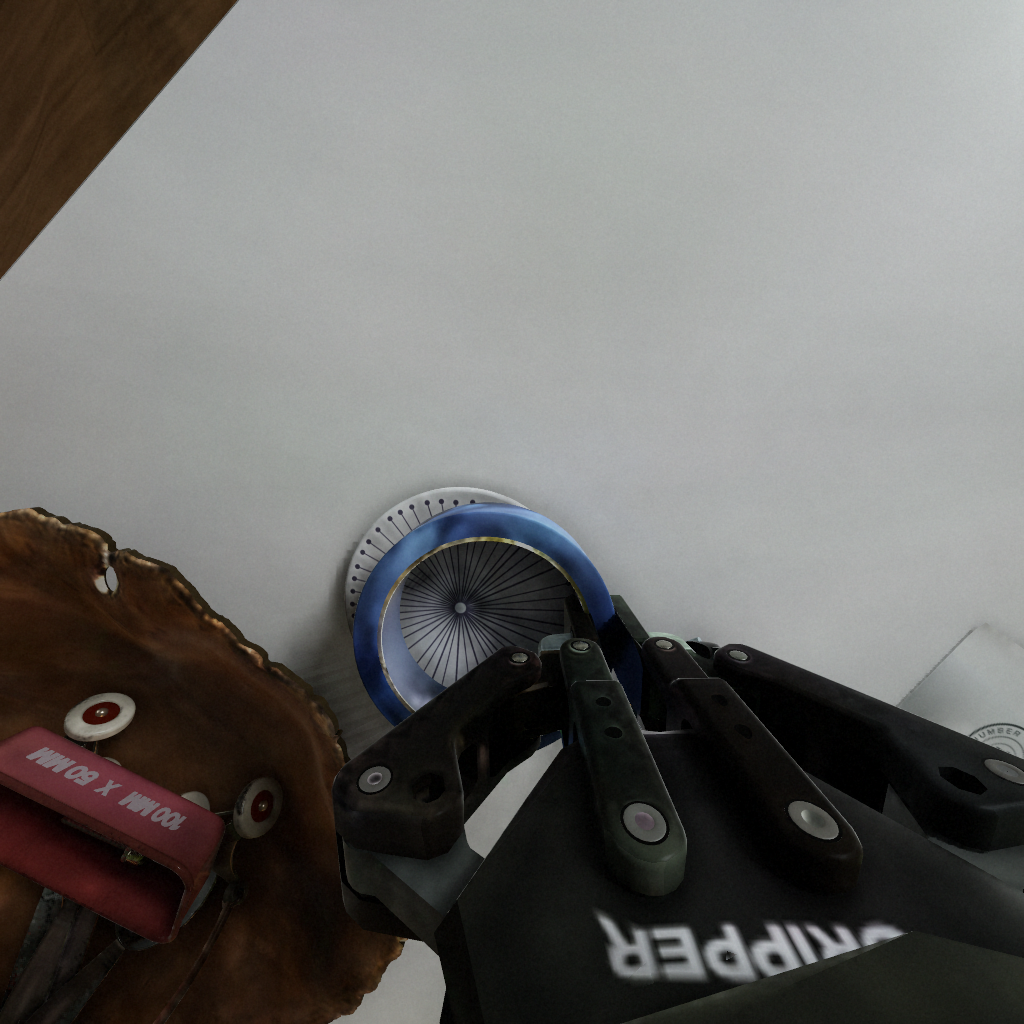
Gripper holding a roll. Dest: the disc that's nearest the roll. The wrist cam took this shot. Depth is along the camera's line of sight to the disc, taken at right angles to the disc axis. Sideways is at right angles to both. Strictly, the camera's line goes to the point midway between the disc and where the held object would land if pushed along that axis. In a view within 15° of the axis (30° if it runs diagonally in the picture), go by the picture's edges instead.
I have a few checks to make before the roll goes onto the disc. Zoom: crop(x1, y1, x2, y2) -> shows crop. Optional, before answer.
crop(220, 300, 760, 840)
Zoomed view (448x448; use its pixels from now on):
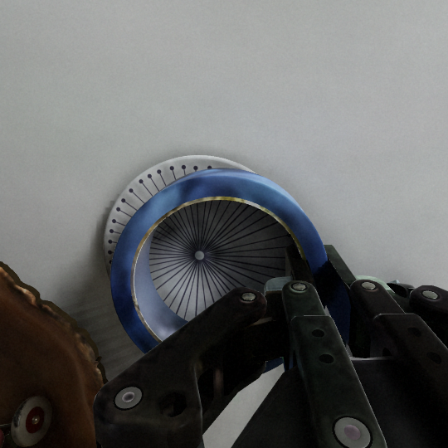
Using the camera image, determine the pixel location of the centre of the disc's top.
[199, 255]
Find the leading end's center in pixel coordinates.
[222, 261]
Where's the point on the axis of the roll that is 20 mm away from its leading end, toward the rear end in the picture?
[220, 280]
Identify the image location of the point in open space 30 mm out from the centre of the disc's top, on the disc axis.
[184, 282]
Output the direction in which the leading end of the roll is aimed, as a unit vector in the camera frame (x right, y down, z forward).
[-0.01, -0.15, 0.99]
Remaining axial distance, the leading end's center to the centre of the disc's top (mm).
4.7 mm
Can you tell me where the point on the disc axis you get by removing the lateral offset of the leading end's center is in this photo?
[197, 259]
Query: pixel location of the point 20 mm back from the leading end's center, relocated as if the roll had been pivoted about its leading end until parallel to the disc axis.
[216, 280]
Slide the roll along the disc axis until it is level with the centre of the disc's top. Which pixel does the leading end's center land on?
[223, 257]
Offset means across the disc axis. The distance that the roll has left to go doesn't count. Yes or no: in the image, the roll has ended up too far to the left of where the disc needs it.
No
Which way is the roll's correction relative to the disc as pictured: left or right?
Left
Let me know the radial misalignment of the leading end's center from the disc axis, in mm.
13.0 mm
